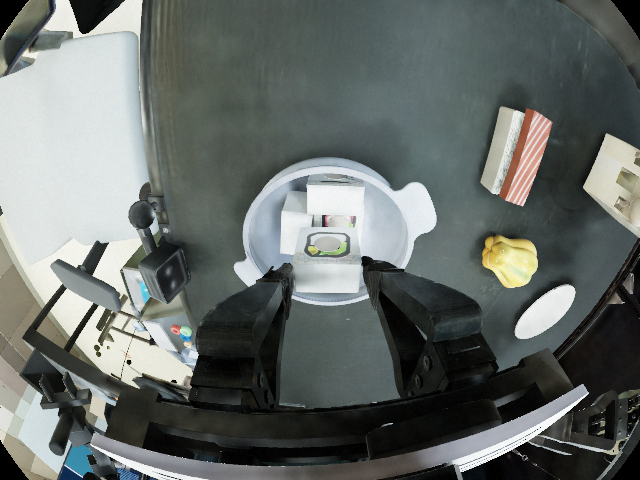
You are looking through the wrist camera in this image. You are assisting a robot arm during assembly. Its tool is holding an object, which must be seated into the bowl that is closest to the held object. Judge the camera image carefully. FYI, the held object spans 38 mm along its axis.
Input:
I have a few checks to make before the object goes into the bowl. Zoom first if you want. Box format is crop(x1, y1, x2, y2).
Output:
crop(220, 40, 520, 340)
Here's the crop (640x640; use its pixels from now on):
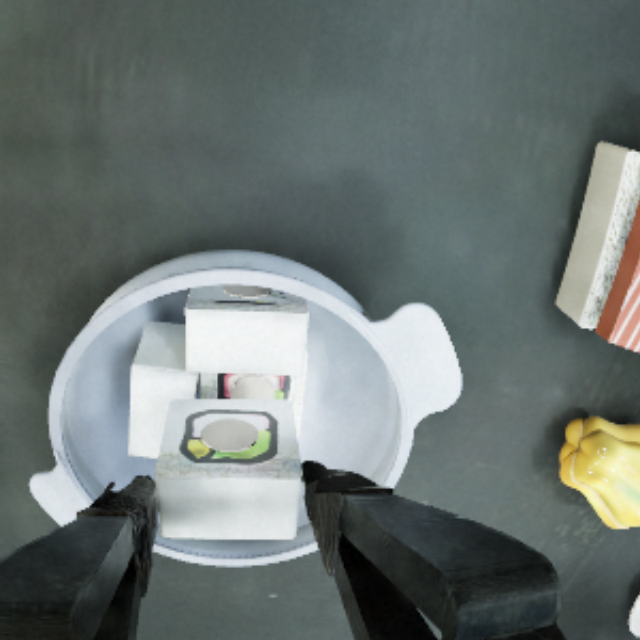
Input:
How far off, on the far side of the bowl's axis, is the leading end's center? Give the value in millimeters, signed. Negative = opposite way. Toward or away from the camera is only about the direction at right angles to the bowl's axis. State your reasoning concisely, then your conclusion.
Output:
Leading end at [231, 428], bowl at [231, 445]
Gap along the axis ≈ 1.6 mm
Pushed straight in, it lands at [231, 425]
Its miss has a component of 20.3 px towards the camera
Scale that way ≈ 2.56 px/mm
Offset = 20.3 / 2.56 = 7.9 mm
Final answer: -7.9
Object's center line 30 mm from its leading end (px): [229, 491]
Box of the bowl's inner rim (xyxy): [61, 284, 400, 560]
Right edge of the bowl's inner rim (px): [399, 448]
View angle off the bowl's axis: 37 deg
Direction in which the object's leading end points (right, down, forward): [0.04, -0.56, 0.83]
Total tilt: 1 deg
